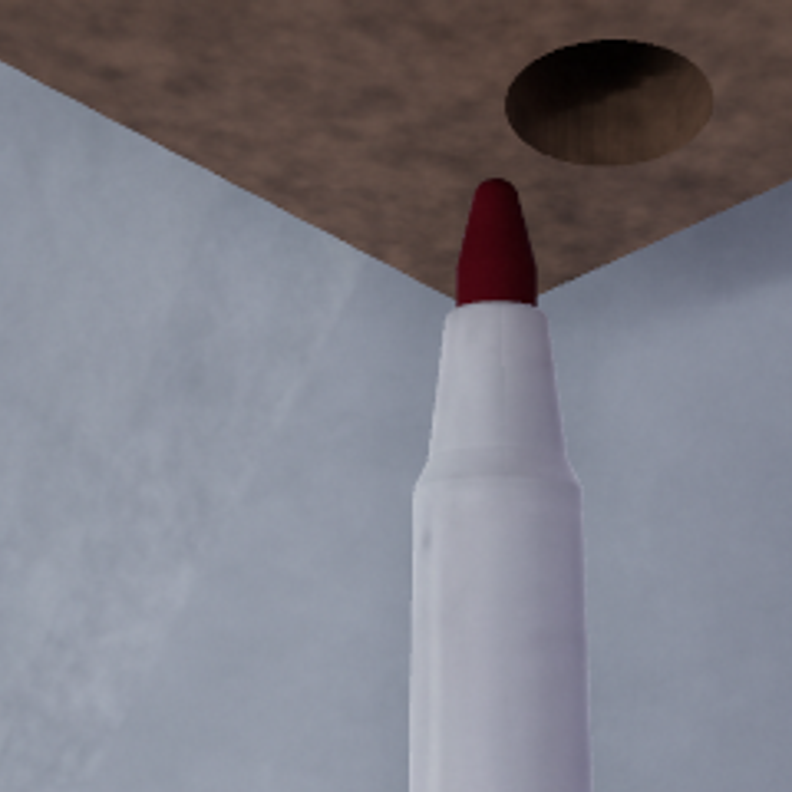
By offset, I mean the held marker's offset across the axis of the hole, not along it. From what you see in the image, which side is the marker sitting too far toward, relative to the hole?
The left
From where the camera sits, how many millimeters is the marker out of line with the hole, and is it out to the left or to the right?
5.3 mm, to the left
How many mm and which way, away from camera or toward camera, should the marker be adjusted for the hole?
1.6 mm toward the camera.
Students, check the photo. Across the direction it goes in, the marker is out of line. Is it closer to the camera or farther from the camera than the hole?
Farther
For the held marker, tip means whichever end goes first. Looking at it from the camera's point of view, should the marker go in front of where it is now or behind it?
front
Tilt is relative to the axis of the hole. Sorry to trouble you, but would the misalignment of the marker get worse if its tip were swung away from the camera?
No
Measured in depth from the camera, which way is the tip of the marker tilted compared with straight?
Toward the camera
